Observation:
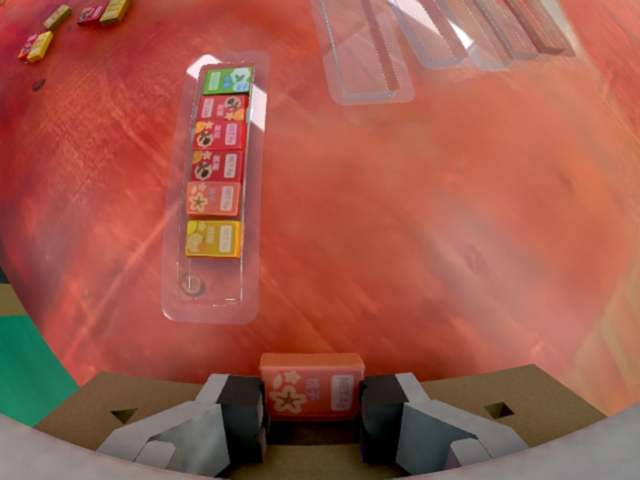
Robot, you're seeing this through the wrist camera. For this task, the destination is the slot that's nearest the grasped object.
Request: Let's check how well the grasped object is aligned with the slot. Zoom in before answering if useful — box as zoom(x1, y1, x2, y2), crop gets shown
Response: zoom(210, 260, 430, 480)
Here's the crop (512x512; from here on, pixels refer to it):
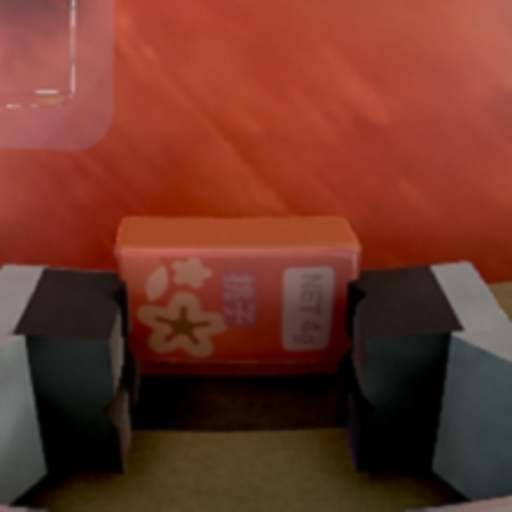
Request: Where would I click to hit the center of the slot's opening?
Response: (236, 402)
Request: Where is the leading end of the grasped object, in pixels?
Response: (237, 353)
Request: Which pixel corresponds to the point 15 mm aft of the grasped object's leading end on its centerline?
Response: (236, 251)
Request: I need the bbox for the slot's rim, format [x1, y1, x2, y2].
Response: [104, 370, 369, 429]
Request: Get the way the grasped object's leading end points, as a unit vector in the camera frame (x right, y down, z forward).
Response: [0.00, 0.98, 0.19]
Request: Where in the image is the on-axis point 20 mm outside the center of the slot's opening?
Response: (234, 266)
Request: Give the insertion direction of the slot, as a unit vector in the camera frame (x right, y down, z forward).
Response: [0.00, 1.00, 0.09]
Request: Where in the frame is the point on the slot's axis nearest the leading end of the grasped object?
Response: (235, 354)
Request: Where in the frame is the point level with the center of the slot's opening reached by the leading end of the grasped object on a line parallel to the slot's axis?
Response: (238, 401)
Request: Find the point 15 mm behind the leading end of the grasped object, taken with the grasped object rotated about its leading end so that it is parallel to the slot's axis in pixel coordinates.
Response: (236, 244)
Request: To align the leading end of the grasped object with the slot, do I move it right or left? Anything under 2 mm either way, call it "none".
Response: none
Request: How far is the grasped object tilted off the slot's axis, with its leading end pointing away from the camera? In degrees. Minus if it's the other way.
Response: 6
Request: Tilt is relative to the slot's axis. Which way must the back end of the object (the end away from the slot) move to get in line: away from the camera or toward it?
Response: Away from the camera
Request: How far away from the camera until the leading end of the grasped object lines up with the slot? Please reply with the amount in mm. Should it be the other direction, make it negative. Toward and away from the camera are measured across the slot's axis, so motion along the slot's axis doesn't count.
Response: 0
